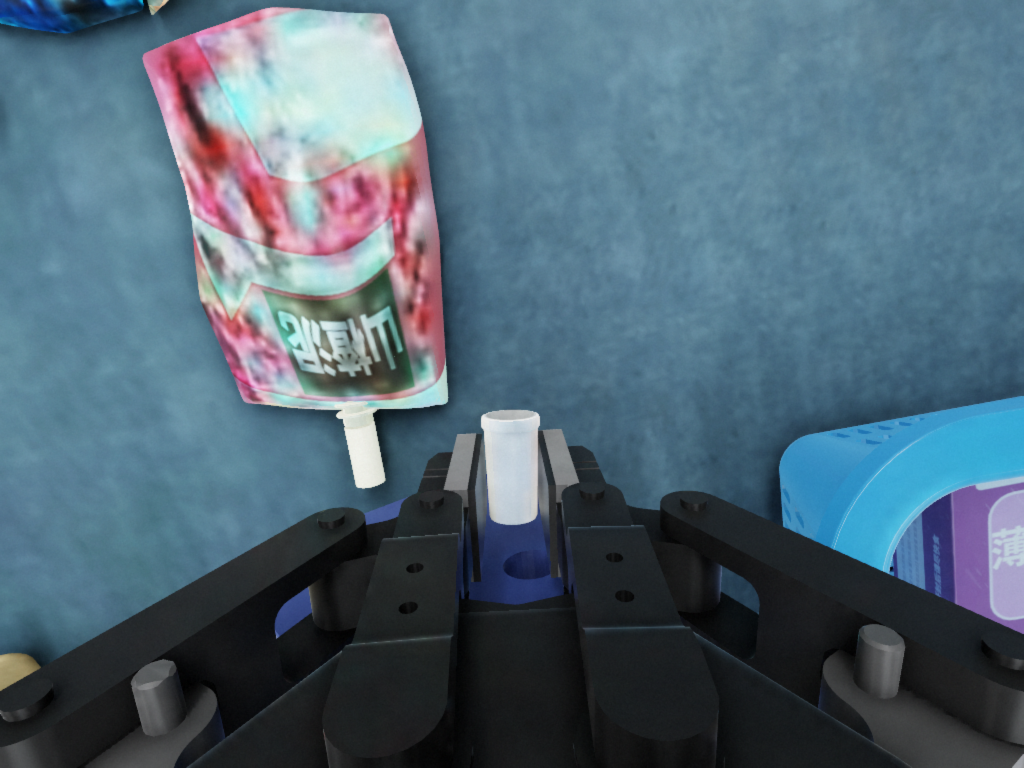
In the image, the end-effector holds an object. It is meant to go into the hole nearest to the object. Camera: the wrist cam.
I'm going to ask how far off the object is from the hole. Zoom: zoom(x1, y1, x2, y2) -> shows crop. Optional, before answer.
zoom(390, 370, 660, 640)
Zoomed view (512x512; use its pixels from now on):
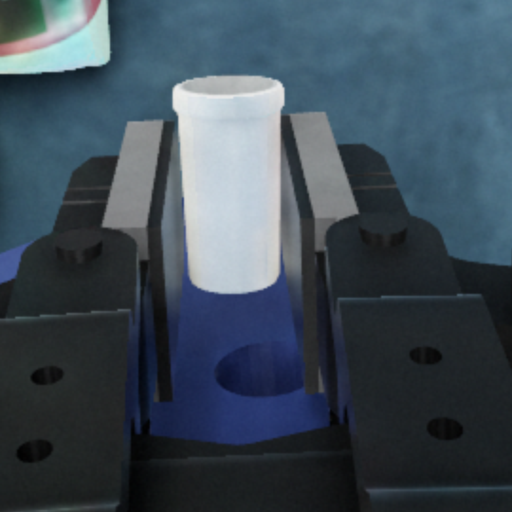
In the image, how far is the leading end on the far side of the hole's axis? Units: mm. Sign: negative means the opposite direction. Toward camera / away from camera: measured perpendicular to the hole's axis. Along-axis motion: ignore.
-1.0
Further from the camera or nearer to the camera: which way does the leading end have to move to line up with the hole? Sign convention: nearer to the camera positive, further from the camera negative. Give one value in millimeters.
-1.0
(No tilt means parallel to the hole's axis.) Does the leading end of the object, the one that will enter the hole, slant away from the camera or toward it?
toward
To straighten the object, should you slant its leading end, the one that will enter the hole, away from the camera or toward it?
away
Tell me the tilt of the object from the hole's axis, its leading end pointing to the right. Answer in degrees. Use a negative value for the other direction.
-4
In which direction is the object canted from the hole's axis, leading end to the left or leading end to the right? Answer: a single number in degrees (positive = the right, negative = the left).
-4
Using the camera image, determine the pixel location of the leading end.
(234, 278)
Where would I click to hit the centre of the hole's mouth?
(267, 368)
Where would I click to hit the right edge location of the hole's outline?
(320, 362)
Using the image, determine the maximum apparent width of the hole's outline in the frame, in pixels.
106 px
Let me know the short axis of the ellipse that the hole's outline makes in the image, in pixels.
55 px
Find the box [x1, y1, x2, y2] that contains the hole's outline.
[214, 341, 320, 397]
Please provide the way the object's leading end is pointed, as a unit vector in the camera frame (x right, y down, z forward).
[0.03, 0.99, 0.15]
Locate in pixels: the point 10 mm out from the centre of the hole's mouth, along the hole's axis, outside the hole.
(260, 304)
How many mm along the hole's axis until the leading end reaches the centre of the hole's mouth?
14.8 mm
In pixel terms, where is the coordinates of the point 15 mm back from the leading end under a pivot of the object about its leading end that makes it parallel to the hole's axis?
(223, 177)
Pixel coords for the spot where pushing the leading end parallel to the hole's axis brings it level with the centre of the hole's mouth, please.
(245, 374)
